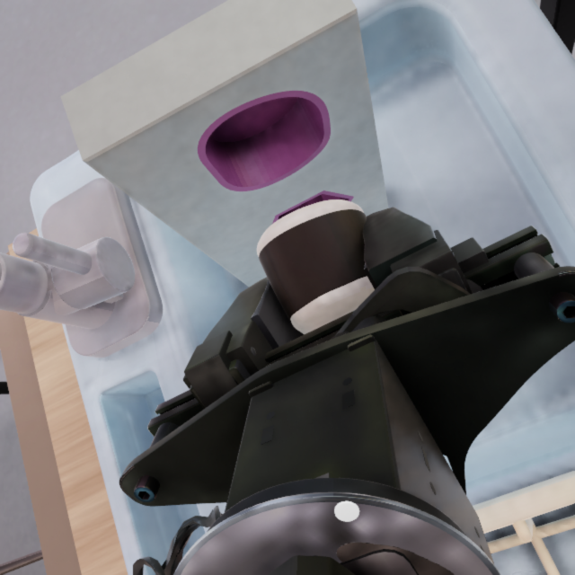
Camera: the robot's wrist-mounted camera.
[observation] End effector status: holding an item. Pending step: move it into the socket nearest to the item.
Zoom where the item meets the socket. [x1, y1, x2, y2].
[130, 70, 430, 370]
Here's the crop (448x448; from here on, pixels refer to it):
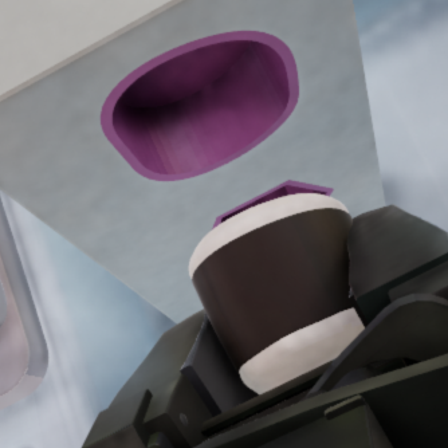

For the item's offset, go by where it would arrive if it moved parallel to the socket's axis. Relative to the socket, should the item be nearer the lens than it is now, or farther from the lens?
Nearer

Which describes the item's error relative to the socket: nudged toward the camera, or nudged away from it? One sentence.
It's nudged away from the camera.

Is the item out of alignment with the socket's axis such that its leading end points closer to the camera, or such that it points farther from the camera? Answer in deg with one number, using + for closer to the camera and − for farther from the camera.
1

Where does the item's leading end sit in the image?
[260, 232]

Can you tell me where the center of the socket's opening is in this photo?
[203, 112]

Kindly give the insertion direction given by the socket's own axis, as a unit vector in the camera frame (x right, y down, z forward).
[-0.39, -0.87, 0.31]

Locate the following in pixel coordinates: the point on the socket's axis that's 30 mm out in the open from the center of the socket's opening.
[258, 226]

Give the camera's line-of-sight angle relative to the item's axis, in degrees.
68

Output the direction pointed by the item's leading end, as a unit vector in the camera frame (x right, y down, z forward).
[-0.39, -0.87, 0.29]

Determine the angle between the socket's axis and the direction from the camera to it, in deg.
57

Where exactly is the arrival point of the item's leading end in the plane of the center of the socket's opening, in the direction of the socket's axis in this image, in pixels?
[204, 116]
